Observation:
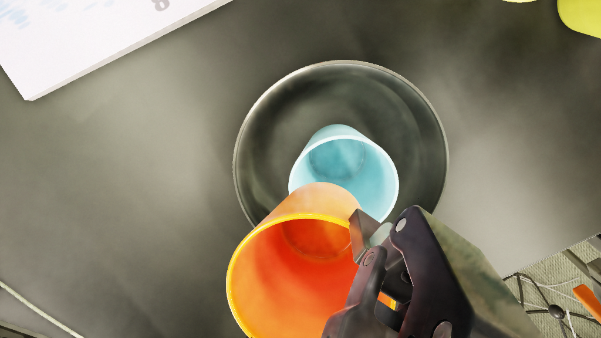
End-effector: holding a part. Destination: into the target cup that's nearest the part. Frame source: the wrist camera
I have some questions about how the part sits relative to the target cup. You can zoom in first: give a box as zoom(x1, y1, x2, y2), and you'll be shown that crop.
zoom(230, 88, 480, 338)
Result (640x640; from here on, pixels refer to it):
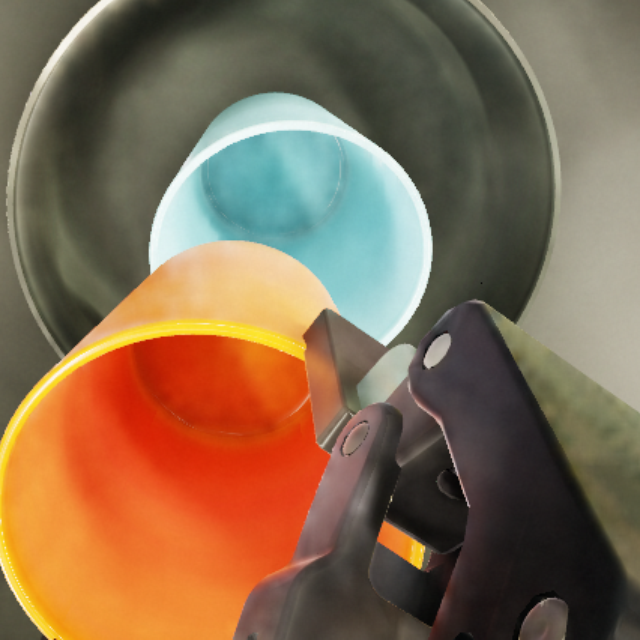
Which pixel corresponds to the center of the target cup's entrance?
(290, 257)
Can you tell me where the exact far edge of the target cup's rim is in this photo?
(301, 375)
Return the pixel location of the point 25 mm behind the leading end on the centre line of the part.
(226, 383)
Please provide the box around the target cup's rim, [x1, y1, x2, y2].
[157, 129, 422, 375]
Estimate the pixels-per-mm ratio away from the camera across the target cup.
3.3
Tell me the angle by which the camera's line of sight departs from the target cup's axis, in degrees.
23
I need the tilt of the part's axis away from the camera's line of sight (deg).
23
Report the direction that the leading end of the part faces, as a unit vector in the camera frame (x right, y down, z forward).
[0.11, -0.27, 0.96]
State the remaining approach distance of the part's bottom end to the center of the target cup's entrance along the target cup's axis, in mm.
30 mm
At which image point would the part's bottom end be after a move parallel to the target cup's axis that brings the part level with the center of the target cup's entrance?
(231, 292)
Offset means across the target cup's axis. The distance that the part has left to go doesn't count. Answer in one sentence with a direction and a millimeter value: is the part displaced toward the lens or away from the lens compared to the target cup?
It is displaced 9 mm away from the lens.
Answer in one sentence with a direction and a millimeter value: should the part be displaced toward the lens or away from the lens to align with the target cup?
It should be displaced 9 mm toward the lens.
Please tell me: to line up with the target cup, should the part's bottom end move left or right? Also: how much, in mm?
17 mm right
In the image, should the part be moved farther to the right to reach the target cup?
Yes
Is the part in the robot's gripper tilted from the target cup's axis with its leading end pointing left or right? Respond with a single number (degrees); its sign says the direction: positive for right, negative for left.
4
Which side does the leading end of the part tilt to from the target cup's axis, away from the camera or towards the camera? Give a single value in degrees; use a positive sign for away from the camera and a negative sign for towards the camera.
4
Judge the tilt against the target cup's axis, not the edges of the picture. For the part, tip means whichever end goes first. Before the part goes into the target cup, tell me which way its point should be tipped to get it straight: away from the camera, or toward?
Toward
